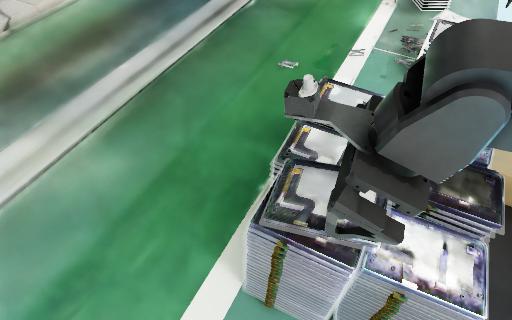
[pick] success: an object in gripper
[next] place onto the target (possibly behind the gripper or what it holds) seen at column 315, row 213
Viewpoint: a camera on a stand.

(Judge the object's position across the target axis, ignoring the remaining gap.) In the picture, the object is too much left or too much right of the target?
Too much right
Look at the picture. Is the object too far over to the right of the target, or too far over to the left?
right
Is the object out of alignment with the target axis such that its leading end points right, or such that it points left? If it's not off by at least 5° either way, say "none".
right
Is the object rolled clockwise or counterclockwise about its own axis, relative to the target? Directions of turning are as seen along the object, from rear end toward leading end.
counterclockwise
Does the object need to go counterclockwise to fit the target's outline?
No
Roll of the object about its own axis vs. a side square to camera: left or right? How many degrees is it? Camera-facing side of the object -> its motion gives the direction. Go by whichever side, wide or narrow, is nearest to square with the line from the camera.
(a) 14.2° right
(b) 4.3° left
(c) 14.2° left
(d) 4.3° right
c
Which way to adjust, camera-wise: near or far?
Near.
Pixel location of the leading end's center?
(328,200)
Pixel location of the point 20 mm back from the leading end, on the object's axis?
(328,189)
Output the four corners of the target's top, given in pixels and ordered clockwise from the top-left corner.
(282,167), (378,204), (355,270), (249,222)
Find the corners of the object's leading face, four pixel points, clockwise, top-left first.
(285,158), (396,176), (384,255), (258,224)
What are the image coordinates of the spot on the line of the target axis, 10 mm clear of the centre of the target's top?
(316,208)
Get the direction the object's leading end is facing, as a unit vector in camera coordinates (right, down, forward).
[0.16, 0.67, 0.72]
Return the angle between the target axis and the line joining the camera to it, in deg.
35.1°
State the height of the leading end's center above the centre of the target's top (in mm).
17.7 mm
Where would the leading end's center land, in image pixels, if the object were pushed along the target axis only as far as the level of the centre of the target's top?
(325,209)
